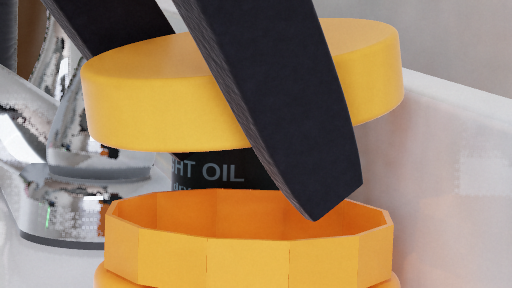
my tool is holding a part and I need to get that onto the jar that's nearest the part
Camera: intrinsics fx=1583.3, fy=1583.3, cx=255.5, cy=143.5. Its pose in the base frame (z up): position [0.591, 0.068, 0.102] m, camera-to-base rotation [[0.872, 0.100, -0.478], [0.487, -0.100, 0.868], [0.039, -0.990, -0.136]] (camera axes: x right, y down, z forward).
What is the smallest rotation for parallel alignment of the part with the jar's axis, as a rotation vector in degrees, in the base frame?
[-8, 6, 0]
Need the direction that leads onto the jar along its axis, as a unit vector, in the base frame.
[0.00, 0.00, -1.00]
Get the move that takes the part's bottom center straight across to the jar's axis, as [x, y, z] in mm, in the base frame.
[5.0, -5.7, 0.0]
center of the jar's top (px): (249,212)
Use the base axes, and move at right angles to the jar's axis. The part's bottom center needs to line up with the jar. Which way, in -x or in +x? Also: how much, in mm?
+x, 5.0 mm
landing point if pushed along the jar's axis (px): (243,206)
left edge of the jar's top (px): (104,206)
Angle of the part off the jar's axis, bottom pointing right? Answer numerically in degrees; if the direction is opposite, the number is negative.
+9.0
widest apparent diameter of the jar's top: 287 px
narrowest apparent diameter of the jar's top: 52 px
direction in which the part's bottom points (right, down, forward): [0.12, 0.97, 0.22]
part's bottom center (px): (246,114)
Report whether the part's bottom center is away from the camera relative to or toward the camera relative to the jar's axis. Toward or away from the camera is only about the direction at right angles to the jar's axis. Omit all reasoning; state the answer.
away
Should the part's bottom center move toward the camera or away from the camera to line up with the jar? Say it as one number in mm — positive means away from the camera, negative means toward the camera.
-7.5
